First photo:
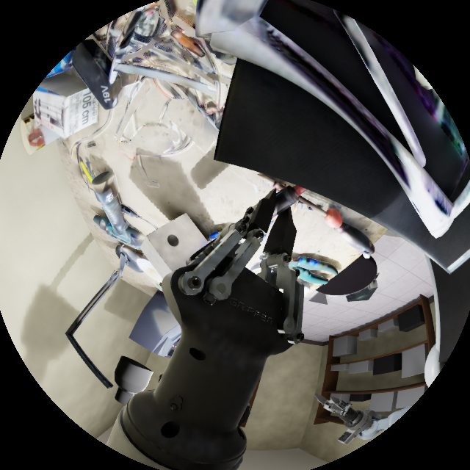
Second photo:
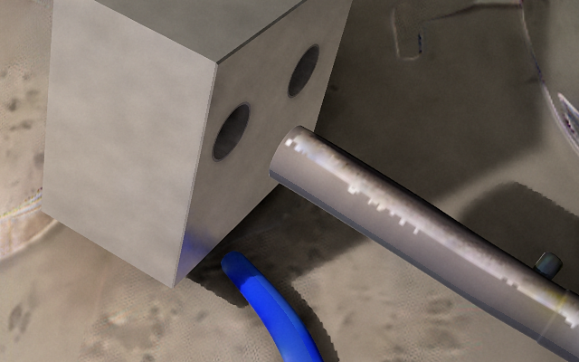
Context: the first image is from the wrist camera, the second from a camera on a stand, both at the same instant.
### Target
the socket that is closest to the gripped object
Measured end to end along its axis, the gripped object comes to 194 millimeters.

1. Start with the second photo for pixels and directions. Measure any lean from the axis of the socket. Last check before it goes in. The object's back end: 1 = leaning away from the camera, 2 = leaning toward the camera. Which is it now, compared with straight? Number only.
1
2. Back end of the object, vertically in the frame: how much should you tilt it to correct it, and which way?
3°, up
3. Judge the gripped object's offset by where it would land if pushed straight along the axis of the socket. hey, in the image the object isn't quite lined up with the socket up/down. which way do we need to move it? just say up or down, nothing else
down
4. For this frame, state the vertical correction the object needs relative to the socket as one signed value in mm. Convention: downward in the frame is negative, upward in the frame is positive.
-2.5 mm
